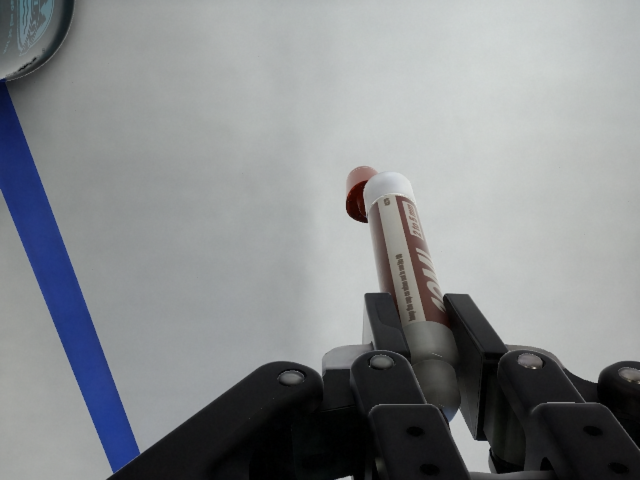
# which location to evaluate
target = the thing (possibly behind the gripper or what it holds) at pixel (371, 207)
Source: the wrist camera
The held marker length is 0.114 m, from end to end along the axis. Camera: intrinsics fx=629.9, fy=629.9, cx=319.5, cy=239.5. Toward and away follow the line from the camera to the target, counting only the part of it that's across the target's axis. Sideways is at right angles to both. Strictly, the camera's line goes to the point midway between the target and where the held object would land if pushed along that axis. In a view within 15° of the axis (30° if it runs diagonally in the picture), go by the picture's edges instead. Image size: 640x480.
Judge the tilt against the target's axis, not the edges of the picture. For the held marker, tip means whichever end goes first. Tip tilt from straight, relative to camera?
7.6° toward the camera.
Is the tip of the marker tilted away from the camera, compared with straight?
No
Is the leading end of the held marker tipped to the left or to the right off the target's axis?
Right
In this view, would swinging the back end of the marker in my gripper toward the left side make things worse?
Yes
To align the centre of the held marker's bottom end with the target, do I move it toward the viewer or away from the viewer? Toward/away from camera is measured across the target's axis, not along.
Away
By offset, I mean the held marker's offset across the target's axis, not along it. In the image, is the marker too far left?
No
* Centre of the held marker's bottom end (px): [387, 192]
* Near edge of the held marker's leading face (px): [380, 172]
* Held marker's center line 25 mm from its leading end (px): [395, 229]
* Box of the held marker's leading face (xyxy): [363, 170, 411, 213]
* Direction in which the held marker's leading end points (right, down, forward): [-0.02, -0.55, 0.83]
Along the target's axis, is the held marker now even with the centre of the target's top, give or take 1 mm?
No
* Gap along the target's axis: 8.5 mm
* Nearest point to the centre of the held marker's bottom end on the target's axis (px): [373, 215]
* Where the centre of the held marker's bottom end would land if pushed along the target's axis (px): [384, 184]
